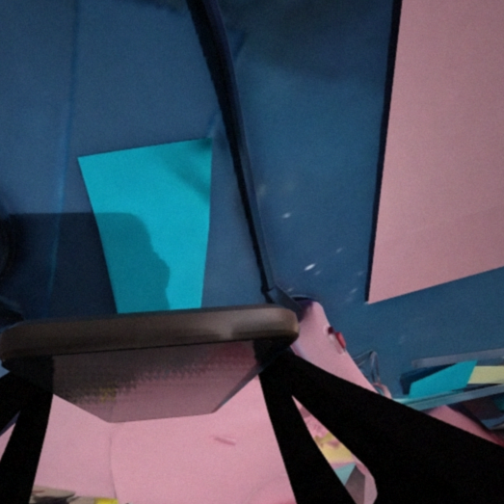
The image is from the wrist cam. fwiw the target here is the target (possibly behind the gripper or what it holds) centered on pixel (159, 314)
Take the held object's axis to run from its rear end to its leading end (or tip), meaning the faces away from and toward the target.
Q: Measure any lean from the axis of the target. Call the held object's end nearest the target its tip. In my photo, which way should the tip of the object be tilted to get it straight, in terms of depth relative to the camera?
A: Away from the camera
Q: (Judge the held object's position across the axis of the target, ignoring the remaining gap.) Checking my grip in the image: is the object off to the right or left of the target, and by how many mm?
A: Left, 2.6 mm
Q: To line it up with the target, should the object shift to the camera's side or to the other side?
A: the other side
